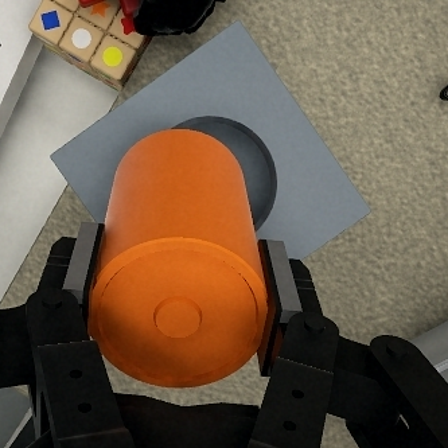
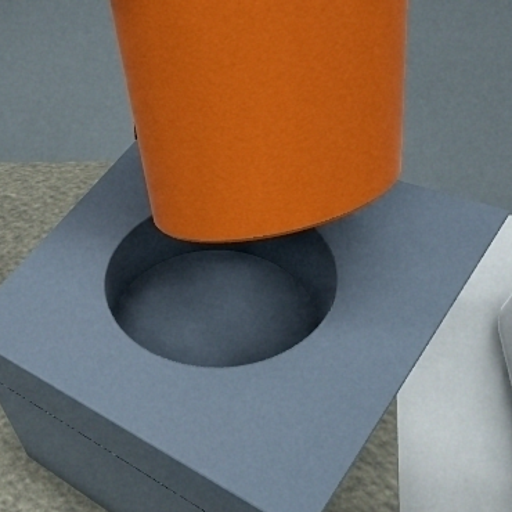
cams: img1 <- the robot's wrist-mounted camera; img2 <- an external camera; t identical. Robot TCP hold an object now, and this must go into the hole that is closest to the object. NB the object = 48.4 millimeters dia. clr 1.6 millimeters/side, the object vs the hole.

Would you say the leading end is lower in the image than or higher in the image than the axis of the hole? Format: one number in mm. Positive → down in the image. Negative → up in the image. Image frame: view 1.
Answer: 3

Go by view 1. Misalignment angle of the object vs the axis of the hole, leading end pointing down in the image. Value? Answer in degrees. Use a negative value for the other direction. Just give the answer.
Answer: -25

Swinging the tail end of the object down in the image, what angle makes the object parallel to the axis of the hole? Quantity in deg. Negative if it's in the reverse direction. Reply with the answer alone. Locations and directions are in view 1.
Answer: -25

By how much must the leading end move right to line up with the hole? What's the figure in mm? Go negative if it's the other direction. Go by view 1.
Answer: 12

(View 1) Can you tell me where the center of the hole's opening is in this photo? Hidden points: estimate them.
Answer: (209, 183)

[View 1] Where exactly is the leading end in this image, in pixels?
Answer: (178, 190)

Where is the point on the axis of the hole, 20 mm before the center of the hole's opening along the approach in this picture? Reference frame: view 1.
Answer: (211, 182)

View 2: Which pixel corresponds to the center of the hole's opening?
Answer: (214, 274)

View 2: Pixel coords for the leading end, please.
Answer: (266, 193)

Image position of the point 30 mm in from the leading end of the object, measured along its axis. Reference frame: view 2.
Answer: (253, 38)

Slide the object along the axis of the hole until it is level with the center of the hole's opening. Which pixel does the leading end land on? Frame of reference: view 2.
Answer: (257, 248)

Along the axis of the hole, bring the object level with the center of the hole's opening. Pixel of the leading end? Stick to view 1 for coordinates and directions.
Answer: (179, 191)

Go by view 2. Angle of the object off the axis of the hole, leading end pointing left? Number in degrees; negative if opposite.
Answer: -13

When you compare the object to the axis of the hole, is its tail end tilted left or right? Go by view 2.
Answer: left
